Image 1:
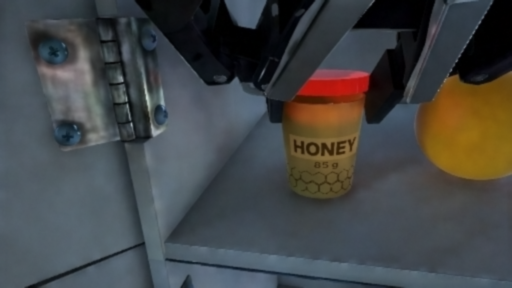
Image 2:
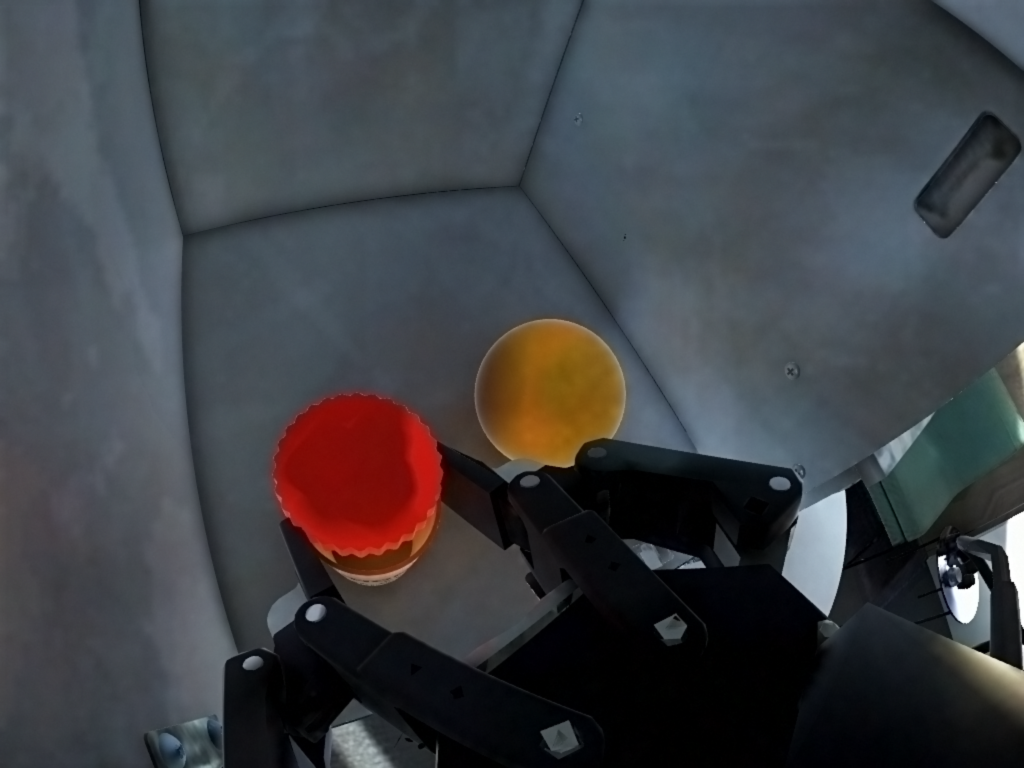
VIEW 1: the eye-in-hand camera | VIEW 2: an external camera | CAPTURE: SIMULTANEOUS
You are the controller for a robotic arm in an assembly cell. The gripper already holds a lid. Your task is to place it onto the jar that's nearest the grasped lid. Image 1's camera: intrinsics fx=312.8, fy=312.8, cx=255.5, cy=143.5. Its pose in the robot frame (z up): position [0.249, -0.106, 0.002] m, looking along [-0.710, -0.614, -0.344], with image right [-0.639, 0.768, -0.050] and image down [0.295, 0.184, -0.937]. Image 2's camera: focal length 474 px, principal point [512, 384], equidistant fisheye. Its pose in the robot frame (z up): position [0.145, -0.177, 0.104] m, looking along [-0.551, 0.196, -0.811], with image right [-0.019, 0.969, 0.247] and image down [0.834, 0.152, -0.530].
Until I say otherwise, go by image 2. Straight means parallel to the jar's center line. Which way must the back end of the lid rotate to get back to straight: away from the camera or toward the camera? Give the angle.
Toward the camera, 2°
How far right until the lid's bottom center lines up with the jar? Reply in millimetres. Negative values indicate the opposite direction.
1.8
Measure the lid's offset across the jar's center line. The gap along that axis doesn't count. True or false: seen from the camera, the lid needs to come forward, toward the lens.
True
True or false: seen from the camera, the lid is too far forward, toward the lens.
False
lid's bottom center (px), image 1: [321, 88]
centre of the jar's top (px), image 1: [320, 94]
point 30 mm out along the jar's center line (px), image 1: [322, 35]
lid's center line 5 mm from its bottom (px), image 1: [321, 79]
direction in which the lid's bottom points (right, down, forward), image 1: [0.03, 0.95, 0.32]
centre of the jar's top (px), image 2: [366, 501]
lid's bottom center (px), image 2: [358, 476]
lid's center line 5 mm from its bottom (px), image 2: [357, 469]
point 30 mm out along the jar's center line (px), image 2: [363, 462]
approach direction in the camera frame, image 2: [-0.25, 0.53, 0.81]
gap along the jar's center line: 2.1 mm
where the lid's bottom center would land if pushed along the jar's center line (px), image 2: [358, 478]
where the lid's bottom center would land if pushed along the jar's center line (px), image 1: [321, 91]
